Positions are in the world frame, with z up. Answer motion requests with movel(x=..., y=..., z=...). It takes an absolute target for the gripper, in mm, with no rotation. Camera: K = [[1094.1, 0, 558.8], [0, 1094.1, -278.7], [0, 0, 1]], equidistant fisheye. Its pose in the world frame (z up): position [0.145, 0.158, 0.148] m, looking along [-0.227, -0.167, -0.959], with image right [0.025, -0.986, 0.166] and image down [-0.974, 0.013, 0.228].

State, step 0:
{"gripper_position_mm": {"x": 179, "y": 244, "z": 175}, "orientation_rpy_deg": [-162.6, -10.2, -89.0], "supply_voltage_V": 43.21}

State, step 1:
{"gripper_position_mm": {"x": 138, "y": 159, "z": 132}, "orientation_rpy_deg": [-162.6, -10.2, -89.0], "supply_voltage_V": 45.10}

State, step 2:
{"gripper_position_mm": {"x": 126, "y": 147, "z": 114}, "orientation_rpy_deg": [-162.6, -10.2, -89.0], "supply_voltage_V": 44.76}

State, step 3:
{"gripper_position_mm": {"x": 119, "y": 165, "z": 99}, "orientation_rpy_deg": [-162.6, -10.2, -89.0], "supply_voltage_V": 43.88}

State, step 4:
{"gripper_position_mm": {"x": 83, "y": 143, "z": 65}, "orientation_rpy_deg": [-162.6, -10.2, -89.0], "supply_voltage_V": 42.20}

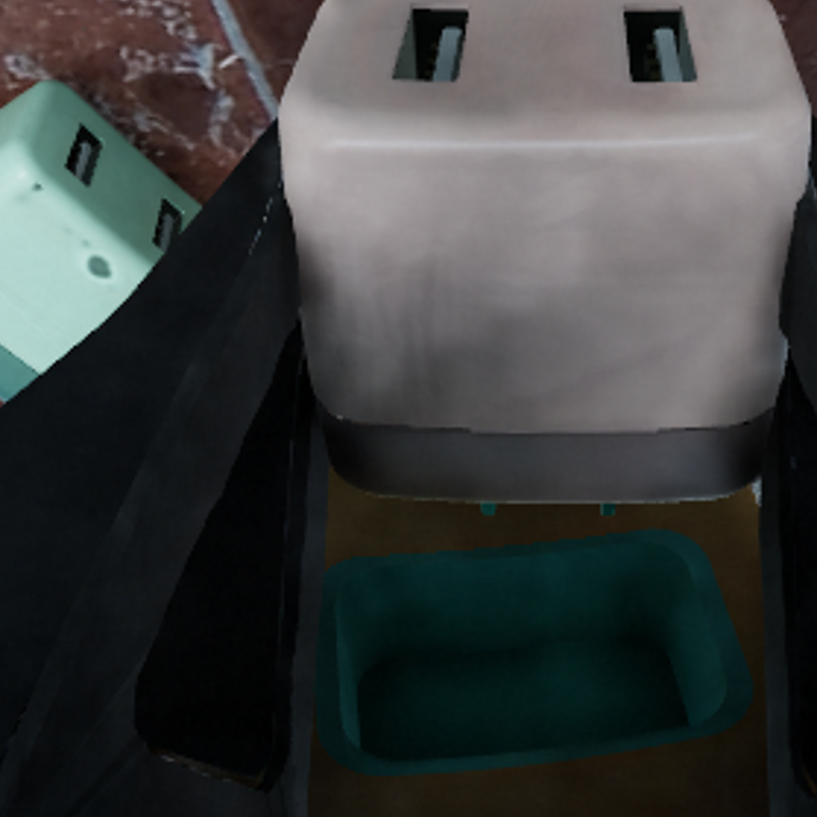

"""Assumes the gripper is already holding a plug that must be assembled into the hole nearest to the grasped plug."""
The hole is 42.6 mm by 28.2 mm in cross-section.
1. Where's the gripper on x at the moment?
83 mm
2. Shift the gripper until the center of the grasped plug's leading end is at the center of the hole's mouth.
movel(x=64, y=147, z=74)
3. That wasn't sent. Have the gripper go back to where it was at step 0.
movel(x=179, y=244, z=175)
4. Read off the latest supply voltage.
42.20 V
